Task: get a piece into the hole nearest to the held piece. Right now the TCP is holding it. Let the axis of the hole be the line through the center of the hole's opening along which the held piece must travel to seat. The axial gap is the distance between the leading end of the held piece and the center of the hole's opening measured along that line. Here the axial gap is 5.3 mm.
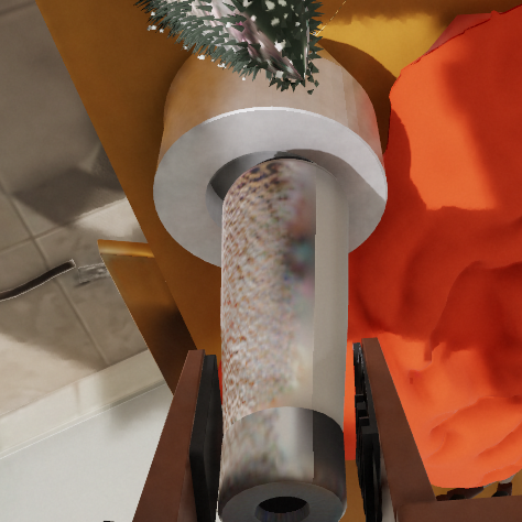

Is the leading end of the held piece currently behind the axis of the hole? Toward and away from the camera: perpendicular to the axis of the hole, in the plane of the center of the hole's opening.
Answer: no
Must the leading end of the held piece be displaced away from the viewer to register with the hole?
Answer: yes
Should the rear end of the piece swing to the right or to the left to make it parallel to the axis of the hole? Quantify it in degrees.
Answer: right, 1 degree
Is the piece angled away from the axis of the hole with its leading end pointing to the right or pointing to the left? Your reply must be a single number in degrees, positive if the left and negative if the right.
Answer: -1
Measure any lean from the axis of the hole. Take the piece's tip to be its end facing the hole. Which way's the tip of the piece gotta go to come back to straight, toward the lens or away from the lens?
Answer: Toward
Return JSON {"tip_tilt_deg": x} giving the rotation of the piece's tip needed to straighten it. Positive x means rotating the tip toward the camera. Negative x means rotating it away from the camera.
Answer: {"tip_tilt_deg": 2}
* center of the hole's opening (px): [271, 200]
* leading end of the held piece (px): [286, 190]
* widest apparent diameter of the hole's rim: 131 px
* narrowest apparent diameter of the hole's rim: 93 px
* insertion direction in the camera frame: [-0.04, -0.63, 0.78]
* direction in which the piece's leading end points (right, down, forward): [-0.03, -0.59, 0.80]
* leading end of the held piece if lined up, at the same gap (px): [271, 211]
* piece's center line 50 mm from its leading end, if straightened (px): [287, 307]
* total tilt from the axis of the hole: 2 degrees
